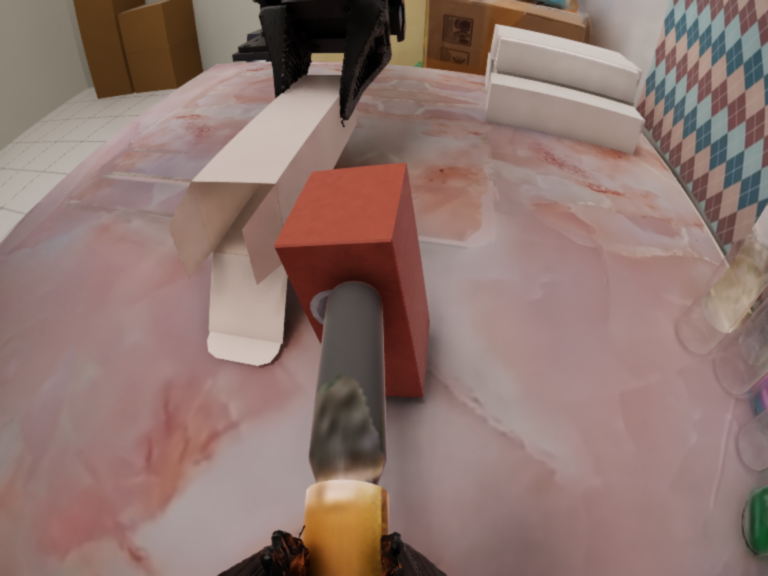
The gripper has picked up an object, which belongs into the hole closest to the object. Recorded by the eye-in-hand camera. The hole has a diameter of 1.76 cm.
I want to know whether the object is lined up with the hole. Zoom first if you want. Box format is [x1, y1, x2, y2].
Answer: [190, 160, 540, 510]
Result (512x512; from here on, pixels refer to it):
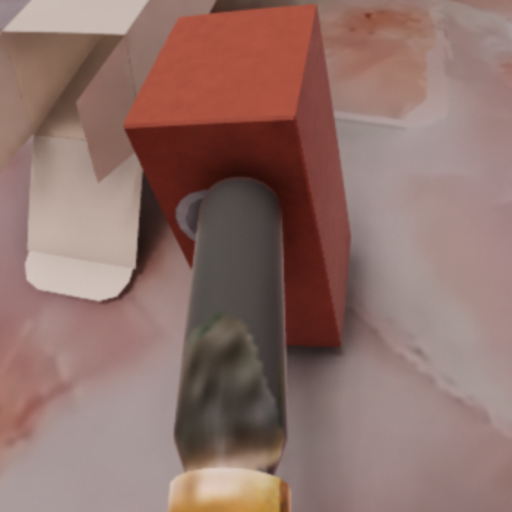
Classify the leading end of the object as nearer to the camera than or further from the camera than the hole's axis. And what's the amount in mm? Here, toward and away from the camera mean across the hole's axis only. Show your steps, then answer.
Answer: Leading end at (241, 207), hole at (224, 223)
Gap along the axis ≈ 2.5 mm
Pushed straight in, it lands at (243, 197)
Its miss has a component of 29.8 px nearer to the camera
Scale that way ≈ 2.97 px/mm
Offset = 29.8 / 2.97 = 10.0 mm
So: nearer, 10.0 mm
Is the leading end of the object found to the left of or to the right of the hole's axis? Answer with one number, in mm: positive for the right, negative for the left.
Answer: +2.5
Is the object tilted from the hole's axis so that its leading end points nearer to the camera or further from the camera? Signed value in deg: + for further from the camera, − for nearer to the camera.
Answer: +10
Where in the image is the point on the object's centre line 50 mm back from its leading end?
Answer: (229, 433)
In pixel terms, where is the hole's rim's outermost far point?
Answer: (219, 246)
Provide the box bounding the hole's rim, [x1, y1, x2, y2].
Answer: [185, 196, 264, 248]
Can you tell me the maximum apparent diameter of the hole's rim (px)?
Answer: 81 px
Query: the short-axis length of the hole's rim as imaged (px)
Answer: 49 px
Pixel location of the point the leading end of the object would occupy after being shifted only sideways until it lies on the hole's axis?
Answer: (222, 232)
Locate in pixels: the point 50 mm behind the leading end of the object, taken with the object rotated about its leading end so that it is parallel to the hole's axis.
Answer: (184, 447)
